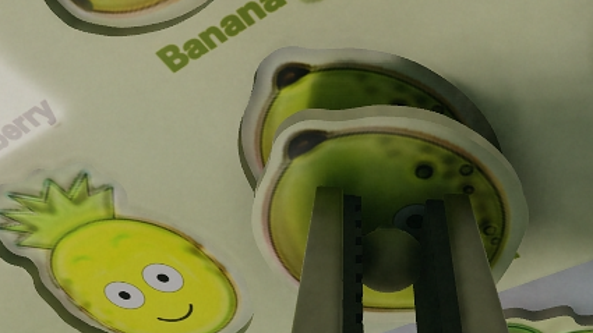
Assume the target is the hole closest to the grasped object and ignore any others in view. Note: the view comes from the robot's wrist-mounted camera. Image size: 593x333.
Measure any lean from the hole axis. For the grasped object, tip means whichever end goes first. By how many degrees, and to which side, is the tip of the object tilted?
6° to the left
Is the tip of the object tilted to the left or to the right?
The tip is tilted to the left.
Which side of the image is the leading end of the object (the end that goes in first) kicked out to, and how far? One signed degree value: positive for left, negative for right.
6°
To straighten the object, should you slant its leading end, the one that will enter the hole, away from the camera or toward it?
toward
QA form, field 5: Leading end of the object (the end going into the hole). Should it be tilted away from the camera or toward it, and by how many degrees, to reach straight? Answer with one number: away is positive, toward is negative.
-2°
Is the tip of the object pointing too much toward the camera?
No
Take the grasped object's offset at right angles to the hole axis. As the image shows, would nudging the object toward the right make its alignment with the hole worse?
Yes
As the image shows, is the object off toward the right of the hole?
Yes
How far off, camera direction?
2.1 mm too far from the camera.
